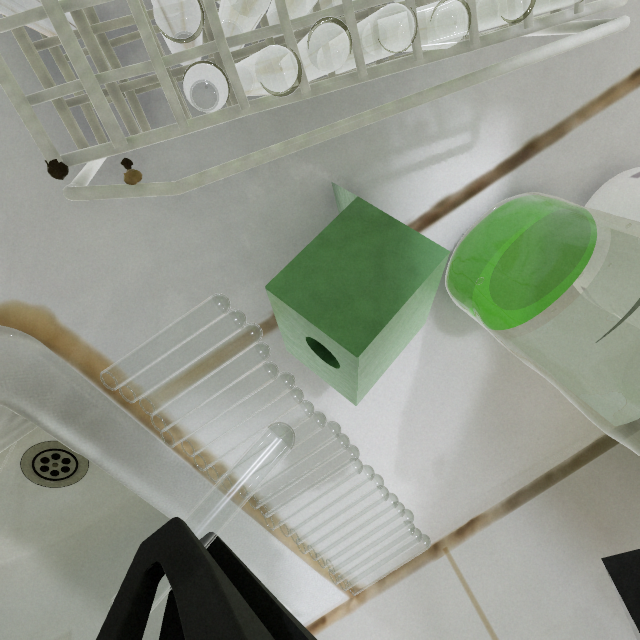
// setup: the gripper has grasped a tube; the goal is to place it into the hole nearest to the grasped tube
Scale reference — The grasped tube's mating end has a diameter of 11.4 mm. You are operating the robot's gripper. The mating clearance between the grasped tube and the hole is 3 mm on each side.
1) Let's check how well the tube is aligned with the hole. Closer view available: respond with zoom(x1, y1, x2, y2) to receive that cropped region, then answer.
zoom(180, 330, 440, 590)
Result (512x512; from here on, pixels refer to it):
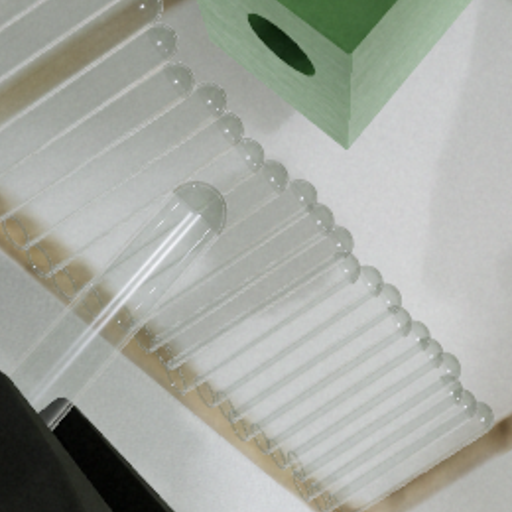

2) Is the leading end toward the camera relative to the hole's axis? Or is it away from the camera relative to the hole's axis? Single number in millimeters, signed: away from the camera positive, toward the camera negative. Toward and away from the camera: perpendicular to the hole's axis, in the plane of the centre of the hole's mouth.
-6.2

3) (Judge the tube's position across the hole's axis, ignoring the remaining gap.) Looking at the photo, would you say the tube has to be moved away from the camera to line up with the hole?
Yes

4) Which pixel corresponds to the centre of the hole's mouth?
(280, 45)

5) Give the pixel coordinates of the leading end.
(217, 188)

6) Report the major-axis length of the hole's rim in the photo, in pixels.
89 px

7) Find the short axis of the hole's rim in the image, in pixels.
23 px

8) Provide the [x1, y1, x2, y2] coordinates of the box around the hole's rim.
[247, 13, 315, 75]

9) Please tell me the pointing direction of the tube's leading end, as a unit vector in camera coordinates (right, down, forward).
[0.66, -0.69, 0.31]

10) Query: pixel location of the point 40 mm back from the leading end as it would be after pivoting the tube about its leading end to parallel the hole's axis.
(50, 380)

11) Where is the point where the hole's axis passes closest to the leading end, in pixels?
(179, 157)

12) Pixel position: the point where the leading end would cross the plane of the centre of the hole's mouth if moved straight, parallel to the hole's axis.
(321, 70)
